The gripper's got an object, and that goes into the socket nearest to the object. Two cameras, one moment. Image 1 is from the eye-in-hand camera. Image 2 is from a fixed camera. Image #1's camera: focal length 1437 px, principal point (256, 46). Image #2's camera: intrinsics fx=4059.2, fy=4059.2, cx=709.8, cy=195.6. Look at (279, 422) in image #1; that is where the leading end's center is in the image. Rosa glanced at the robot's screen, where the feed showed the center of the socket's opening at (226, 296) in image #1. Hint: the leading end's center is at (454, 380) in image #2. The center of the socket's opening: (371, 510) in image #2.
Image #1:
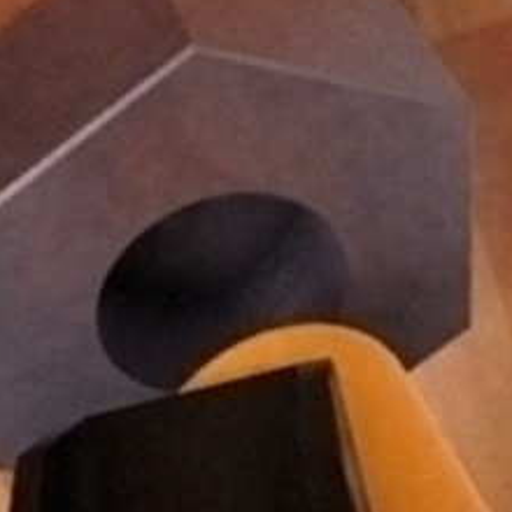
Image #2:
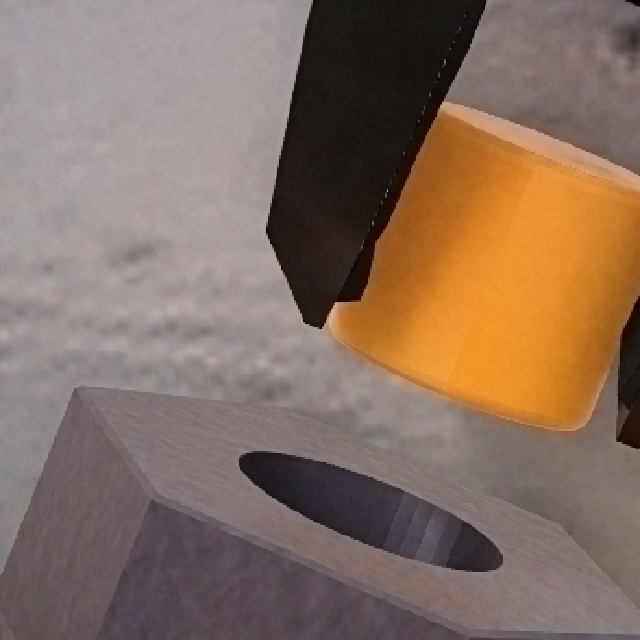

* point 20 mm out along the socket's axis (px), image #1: (287, 444)
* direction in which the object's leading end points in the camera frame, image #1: [-0.34, -0.53, 0.78]
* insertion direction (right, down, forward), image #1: [-0.30, -0.55, 0.78]
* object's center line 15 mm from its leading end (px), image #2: (511, 240)
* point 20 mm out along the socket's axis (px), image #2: (446, 325)
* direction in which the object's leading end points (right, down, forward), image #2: [-0.37, 0.92, 0.08]
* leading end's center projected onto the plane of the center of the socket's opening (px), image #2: (398, 519)
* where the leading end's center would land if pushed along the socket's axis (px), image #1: (235, 313)
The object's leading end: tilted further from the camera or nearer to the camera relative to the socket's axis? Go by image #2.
nearer
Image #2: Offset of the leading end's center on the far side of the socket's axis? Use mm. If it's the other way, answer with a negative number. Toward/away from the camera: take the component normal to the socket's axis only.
0.3
